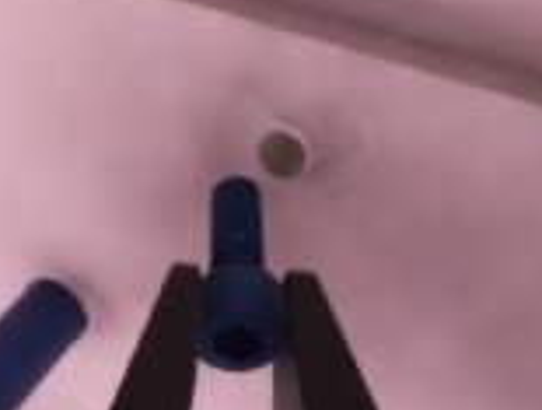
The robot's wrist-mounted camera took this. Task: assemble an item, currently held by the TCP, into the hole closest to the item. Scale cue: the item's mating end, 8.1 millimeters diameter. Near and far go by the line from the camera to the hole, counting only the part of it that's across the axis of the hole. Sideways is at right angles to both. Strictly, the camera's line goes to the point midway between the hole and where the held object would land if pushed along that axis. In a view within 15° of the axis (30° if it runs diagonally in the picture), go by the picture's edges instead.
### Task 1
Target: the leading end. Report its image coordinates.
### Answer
(236, 192)

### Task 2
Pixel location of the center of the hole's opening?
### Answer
(281, 155)

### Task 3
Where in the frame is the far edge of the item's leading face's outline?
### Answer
(224, 208)

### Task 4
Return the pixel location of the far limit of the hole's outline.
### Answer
(269, 172)

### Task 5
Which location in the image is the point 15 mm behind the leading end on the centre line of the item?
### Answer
(237, 264)

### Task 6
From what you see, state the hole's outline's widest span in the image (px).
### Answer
52

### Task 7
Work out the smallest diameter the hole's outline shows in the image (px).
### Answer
43

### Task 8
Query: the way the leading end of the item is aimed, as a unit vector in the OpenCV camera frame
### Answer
[-0.02, -0.50, 0.86]

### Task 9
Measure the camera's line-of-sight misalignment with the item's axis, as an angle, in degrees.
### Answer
43

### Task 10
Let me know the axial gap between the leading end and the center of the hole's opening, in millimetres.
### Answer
9.0

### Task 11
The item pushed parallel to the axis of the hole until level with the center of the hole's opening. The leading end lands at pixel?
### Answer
(255, 166)

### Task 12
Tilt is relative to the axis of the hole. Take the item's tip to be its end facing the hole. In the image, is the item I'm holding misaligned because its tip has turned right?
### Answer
No

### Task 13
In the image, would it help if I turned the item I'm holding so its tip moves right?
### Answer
Yes

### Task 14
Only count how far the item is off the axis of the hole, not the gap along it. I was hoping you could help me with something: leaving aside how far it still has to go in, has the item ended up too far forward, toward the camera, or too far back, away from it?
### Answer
back
